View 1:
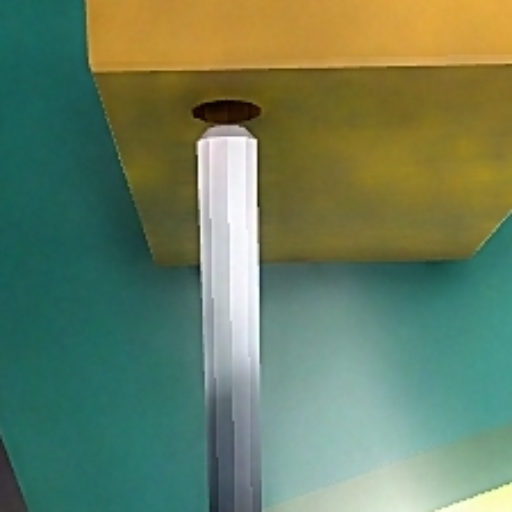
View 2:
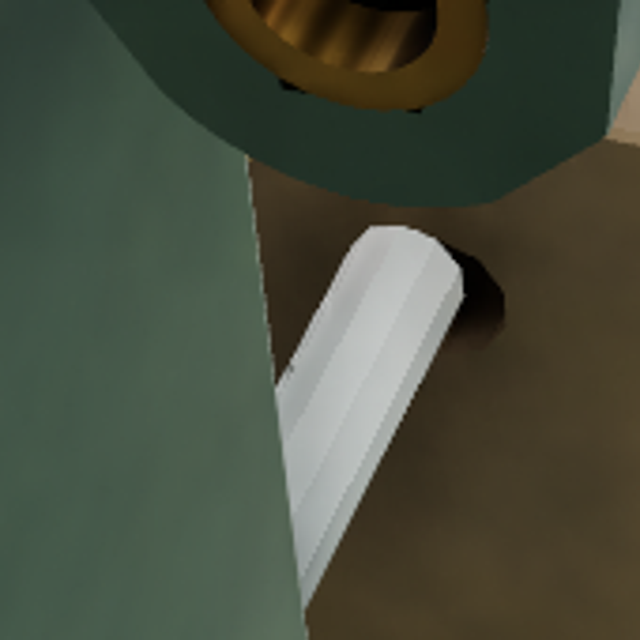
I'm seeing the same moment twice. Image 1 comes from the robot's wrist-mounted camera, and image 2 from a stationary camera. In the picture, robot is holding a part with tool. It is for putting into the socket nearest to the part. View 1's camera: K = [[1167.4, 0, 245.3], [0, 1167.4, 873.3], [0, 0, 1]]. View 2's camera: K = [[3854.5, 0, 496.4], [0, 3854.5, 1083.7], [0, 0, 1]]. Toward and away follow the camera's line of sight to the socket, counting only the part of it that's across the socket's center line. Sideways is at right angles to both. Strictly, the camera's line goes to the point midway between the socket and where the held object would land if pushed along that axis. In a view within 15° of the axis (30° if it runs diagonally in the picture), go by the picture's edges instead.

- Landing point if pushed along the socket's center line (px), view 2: [436, 222]
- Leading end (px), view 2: [415, 256]
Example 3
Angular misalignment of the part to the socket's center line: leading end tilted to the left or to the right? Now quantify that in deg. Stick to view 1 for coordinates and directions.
0°
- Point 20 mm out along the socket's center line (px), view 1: [231, 348]
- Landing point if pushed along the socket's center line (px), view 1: [225, 96]
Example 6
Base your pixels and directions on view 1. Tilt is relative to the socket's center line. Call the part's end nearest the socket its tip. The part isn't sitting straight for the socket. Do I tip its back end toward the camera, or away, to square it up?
Toward
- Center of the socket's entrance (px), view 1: [226, 112]
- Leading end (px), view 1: [226, 129]
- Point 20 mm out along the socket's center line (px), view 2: [275, 572]
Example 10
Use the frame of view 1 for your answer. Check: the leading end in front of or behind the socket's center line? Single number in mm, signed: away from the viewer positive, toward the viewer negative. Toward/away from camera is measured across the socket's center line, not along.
-4
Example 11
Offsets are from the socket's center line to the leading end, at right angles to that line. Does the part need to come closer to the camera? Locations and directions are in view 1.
No.
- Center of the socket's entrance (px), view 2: [441, 297]
